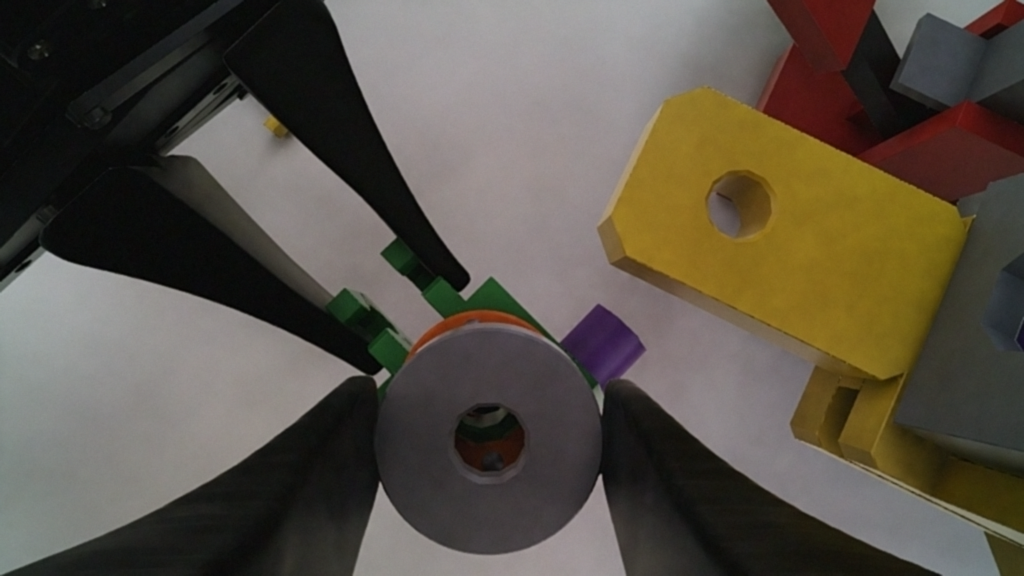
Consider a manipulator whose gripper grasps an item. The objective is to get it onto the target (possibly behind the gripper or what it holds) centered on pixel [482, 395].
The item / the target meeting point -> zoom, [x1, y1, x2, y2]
[320, 156, 740, 576]
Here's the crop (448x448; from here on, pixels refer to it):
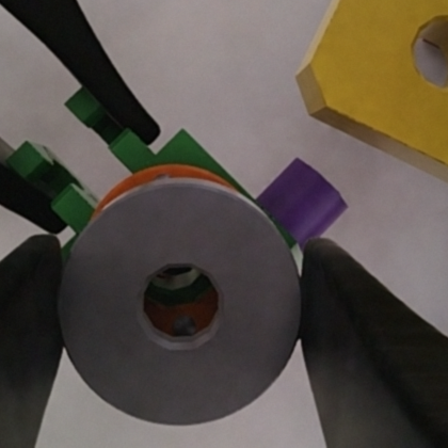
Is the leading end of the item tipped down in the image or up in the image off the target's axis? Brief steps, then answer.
Leading end at (181, 289)
10 mm back along its center line: (180, 305)
If it were straight, that would be at (180, 298)
The difference has a component of 7.4 px down in the image
At about 5.37 px/mm, that's 7.4 / 5.37 = 1.4 mm
Its tail end leans asin(1.4 / 10) = 8° that way, so its leading end points up in the image
Final answer: Up
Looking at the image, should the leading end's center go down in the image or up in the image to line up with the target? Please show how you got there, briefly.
Leading end at (181, 289), target at (173, 255)
Gap along the axis ≈ 5.0 mm
Pushed straight on, it lands at (181, 286)
Its miss has a component of 30.5 px down in the image
Scale that way ≈ 4.69 px/mm
Offset = 30.5 / 4.69 = 6.5 mm
Final answer: Up
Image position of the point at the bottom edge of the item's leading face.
(181, 400)
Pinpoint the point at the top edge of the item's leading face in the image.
(181, 177)
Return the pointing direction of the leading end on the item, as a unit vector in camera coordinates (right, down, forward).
[-0.02, -0.05, 1.00]
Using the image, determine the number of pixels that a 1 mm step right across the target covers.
4.6
